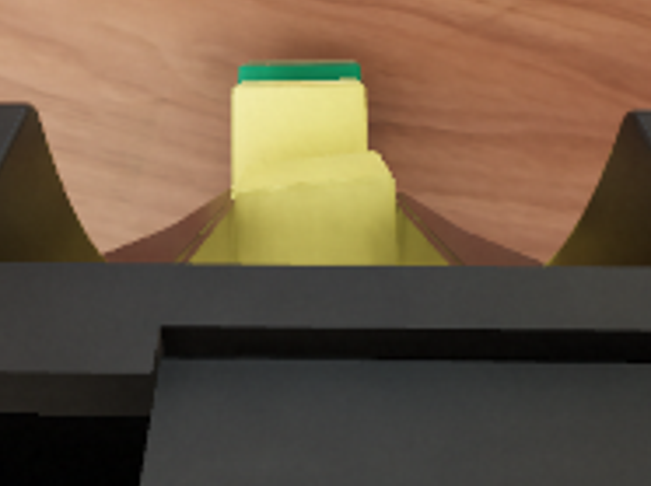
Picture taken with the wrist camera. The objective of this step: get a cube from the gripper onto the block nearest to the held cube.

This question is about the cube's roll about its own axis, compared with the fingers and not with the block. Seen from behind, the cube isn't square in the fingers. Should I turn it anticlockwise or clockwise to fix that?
clockwise
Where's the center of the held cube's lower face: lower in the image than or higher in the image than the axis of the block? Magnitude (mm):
higher, 1.0 mm
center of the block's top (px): (301, 238)
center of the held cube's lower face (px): (316, 235)
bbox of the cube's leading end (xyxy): [241, 150, 395, 325]
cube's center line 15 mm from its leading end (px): (317, 256)
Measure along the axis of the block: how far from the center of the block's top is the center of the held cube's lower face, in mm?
Unclear from nearly end-on: about 0 to 16 mm. A side view would settle it.
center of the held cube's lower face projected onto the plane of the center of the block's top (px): (316, 233)
